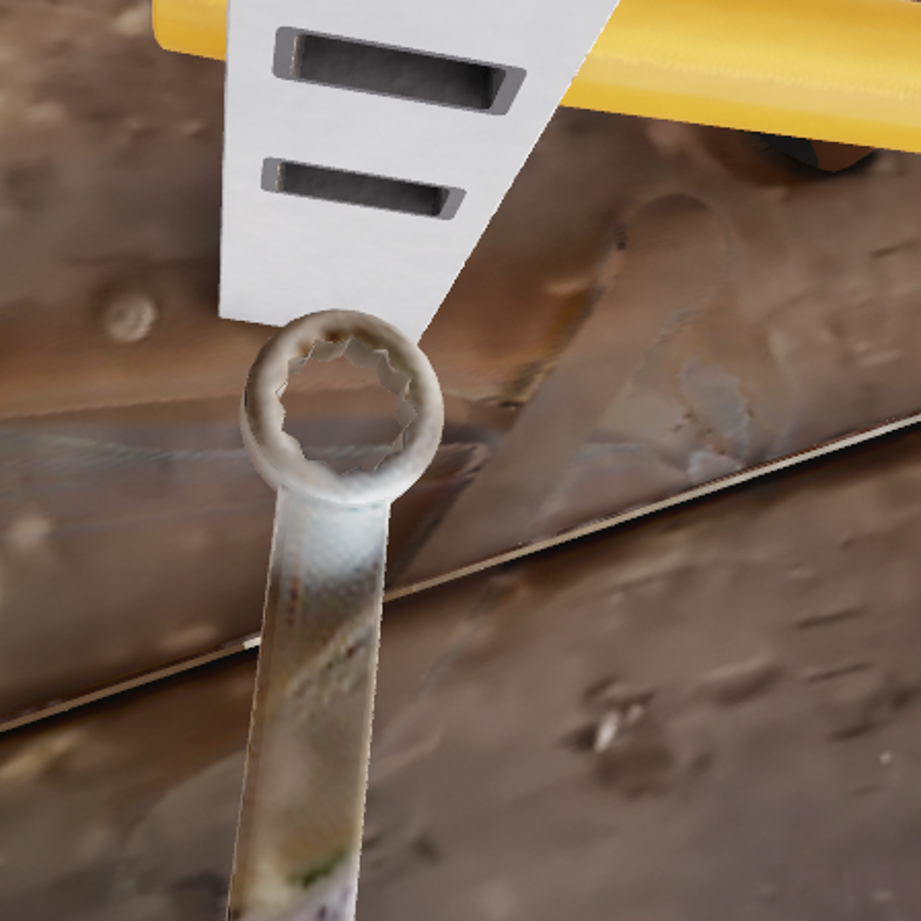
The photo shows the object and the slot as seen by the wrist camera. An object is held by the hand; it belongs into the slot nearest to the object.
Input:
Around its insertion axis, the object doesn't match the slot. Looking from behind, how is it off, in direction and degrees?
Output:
Clockwise by 3°
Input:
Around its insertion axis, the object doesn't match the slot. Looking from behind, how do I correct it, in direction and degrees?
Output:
Counter-clockwise by 3°
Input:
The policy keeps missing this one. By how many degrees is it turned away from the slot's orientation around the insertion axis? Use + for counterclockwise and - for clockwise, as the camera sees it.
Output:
-3°
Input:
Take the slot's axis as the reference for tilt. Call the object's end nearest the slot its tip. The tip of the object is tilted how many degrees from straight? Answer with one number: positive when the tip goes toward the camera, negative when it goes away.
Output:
-3°
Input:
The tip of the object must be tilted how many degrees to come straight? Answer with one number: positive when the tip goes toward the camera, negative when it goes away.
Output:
+3°
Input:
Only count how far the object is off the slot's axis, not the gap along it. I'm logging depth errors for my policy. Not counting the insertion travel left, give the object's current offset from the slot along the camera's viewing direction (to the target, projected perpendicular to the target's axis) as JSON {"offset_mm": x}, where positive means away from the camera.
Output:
{"offset_mm": 5.7}
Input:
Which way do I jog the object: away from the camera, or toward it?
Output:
toward
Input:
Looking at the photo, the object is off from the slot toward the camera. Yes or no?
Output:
No
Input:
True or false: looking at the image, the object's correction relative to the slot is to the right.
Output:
True
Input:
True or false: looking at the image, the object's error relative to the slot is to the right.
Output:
False
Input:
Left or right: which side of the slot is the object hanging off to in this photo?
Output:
left
